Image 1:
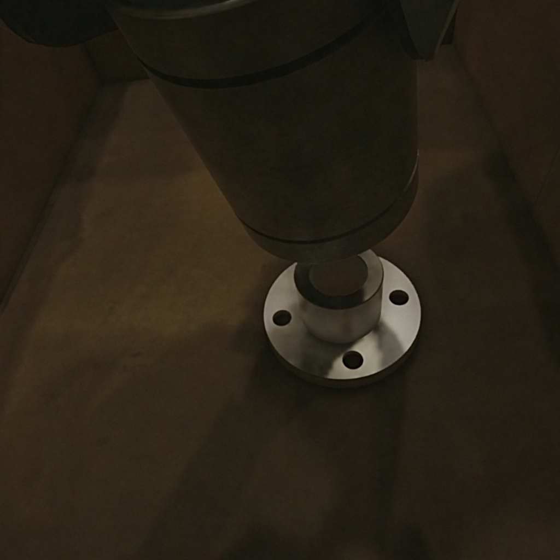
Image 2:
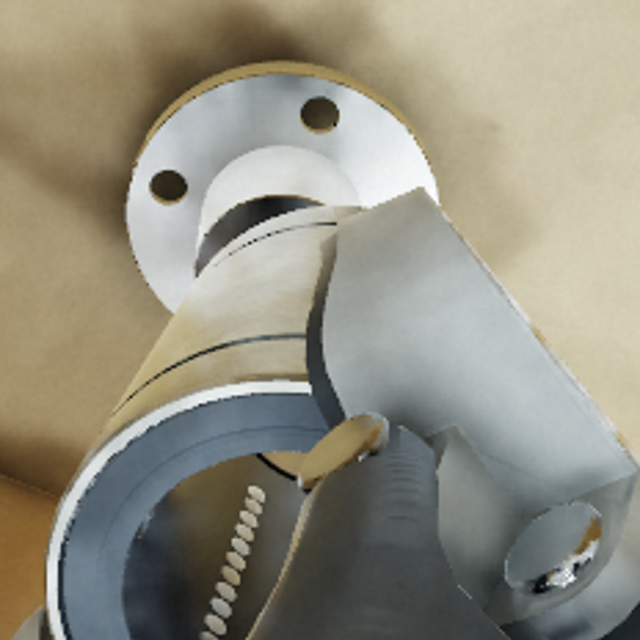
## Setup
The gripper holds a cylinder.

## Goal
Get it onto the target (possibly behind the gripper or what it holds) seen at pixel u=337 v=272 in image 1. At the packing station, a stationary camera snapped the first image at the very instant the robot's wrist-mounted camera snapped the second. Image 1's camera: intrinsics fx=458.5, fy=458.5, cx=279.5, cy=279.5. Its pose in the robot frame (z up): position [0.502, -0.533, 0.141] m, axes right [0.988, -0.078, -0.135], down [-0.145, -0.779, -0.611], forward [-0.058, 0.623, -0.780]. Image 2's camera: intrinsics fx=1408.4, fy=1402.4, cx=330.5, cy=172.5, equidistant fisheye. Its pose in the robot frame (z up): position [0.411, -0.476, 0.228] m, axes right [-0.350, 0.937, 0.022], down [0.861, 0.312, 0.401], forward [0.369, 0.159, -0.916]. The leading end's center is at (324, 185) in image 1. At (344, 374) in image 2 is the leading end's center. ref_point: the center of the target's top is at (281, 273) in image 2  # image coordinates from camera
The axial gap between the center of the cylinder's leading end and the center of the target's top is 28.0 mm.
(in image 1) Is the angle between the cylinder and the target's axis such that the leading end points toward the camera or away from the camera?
Away
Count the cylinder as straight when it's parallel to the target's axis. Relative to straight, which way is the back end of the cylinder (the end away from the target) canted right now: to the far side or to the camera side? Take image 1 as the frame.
Camera side
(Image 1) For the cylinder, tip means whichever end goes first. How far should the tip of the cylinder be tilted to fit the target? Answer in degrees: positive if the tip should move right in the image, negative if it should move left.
-7.8°
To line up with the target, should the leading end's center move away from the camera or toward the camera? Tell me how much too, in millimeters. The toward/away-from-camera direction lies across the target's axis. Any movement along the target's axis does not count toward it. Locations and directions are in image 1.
Toward, 9 mm
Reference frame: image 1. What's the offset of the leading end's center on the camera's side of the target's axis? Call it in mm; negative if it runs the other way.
-9
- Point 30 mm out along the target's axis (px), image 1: (333, 201)
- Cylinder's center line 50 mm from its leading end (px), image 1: (274, 22)
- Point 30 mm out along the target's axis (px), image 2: (279, 370)
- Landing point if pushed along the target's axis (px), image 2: (339, 284)
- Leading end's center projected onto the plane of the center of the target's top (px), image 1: (329, 250)
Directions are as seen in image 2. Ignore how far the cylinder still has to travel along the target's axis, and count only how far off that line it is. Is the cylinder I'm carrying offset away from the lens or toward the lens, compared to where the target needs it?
It's offset away from the lens.
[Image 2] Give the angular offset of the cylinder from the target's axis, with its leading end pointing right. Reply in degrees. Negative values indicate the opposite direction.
5.9
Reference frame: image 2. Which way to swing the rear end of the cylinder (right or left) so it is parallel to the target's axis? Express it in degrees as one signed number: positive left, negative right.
-5.9
